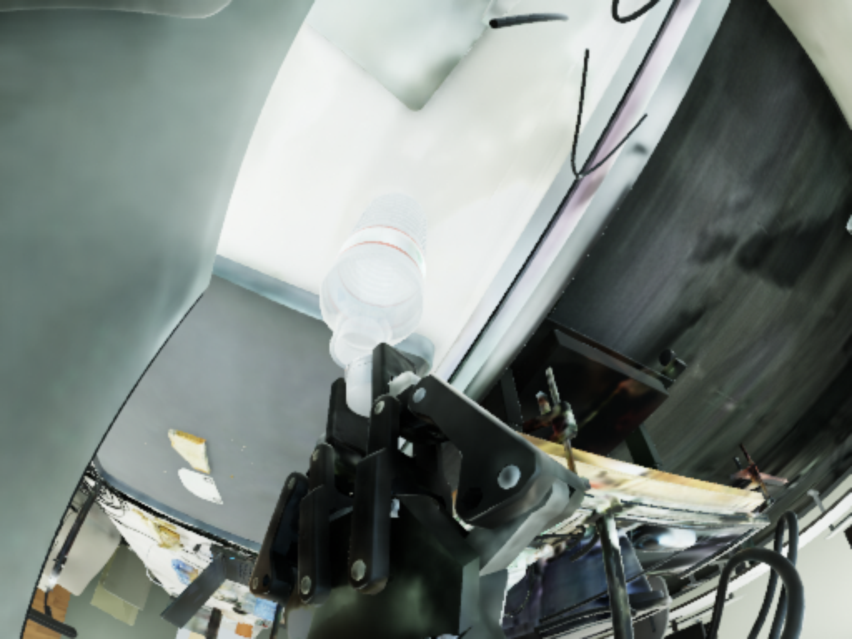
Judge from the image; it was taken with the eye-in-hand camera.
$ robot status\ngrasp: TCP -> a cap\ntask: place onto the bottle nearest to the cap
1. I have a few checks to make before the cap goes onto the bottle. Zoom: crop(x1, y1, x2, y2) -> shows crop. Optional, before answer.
crop(290, 260, 460, 430)
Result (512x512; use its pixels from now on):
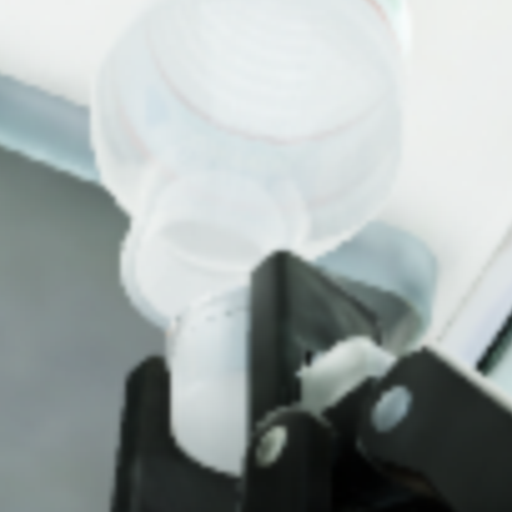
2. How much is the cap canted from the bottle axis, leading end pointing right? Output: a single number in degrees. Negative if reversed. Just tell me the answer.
-10
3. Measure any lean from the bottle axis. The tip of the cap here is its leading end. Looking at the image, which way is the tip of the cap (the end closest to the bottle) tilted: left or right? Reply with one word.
left
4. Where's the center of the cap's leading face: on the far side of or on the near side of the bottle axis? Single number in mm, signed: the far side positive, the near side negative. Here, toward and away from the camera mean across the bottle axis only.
8
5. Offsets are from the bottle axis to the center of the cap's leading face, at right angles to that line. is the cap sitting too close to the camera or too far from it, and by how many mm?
too far from the camera, 8 mm
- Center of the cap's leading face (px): x=251, y=347
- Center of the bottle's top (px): x=204, y=277
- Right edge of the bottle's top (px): x=273, y=294
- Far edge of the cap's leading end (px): x=236, y=405
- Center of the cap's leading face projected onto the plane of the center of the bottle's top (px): x=255, y=331
